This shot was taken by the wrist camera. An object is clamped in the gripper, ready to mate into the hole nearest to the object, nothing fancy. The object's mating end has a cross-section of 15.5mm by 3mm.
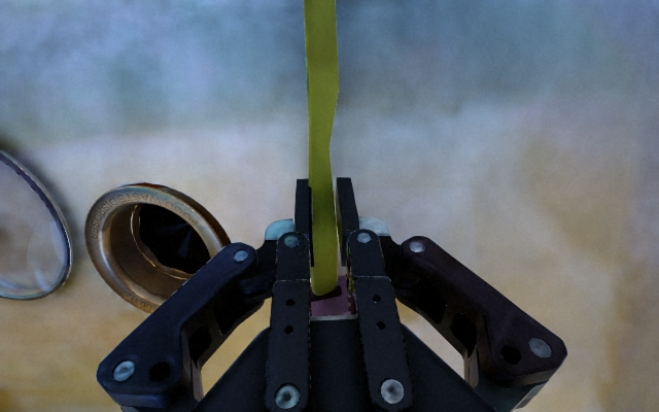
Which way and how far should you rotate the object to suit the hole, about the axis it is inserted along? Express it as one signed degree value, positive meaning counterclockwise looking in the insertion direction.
-20°
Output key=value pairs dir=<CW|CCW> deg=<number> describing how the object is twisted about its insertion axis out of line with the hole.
dir=CCW deg=20
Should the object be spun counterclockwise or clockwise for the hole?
Clockwise
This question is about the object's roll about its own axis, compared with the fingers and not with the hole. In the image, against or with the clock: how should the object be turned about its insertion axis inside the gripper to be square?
with the clock
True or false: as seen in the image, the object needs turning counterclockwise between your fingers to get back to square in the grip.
False
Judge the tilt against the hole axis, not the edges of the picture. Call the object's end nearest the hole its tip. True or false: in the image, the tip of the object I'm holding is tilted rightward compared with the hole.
False
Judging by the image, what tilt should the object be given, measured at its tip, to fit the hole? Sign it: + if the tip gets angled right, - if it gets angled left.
8°
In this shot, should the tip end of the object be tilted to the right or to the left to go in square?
It should be tilted to the right.
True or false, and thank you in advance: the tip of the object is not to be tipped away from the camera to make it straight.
False
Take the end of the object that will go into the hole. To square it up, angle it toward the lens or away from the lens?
Away from the lens
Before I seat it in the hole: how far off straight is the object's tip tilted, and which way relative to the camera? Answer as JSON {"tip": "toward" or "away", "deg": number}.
{"tip": "toward", "deg": 18}
